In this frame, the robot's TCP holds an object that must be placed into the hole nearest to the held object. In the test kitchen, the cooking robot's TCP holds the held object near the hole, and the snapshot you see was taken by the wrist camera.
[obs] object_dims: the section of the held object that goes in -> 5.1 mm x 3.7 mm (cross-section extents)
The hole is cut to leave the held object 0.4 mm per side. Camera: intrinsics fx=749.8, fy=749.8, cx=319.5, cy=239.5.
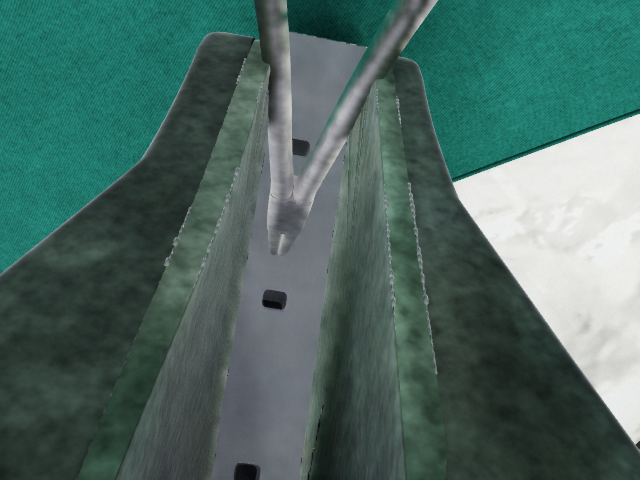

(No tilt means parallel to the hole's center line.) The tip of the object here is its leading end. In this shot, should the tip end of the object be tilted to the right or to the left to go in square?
It should be tilted to the left.

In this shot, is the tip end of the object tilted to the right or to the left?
It's tilted to the right.

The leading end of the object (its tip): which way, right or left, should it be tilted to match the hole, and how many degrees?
Left, 2°

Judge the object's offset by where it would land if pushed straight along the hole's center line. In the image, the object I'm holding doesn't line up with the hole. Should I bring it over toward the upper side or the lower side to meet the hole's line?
lower

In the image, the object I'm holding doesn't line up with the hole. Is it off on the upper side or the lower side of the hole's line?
upper

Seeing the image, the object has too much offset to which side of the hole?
The left

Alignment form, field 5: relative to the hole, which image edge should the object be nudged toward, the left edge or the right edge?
Right edge

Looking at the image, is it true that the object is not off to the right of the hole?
Yes
